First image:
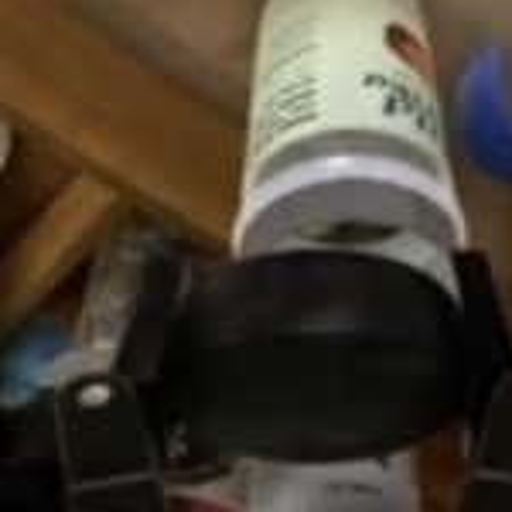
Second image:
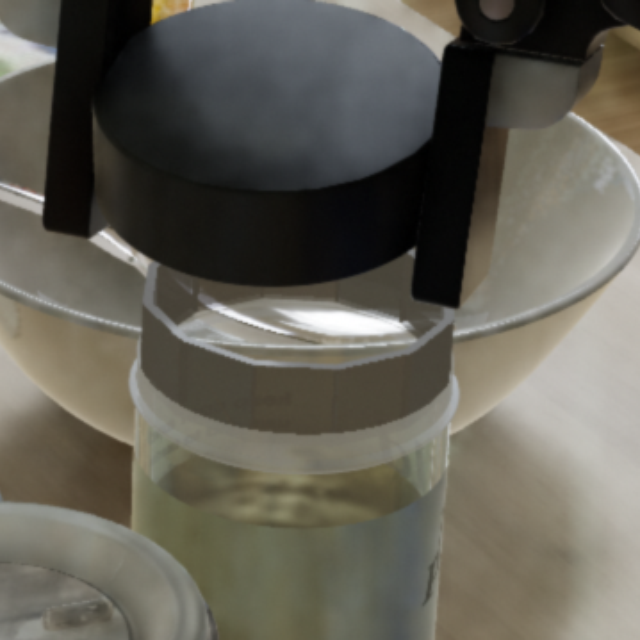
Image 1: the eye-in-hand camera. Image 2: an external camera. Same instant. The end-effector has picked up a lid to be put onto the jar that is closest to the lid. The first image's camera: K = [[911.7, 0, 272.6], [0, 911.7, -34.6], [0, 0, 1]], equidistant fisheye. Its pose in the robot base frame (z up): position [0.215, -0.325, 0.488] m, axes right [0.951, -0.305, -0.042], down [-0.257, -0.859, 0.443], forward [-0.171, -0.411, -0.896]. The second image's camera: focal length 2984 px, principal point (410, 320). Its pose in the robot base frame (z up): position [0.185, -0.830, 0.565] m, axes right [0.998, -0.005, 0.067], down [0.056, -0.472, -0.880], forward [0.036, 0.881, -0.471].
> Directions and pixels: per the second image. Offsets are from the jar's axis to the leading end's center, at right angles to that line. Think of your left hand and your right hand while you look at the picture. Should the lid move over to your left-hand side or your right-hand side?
It should move over to the right-hand side.

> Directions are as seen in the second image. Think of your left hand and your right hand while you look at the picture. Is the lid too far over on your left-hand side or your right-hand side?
It's too far over on the left-hand side.

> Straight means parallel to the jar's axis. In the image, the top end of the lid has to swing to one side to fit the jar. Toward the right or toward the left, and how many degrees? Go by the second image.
Toward the right, 2°

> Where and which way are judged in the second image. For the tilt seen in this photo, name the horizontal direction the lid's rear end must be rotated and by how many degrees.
Right, 2°

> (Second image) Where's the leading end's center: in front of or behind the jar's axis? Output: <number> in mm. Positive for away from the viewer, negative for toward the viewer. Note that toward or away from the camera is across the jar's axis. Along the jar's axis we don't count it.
8.0

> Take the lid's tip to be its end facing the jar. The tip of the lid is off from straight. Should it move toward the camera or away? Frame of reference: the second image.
toward

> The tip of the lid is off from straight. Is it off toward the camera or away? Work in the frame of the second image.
away
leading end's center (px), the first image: (316, 332)
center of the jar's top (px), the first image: (351, 301)
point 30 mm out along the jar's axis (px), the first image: (354, 427)
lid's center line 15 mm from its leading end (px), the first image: (316, 406)
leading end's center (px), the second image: (273, 181)
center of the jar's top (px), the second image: (299, 292)
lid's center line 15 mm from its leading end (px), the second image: (274, 92)
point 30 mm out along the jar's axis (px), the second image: (310, 99)
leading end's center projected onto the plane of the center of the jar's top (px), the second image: (269, 264)
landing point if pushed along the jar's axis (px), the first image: (316, 278)
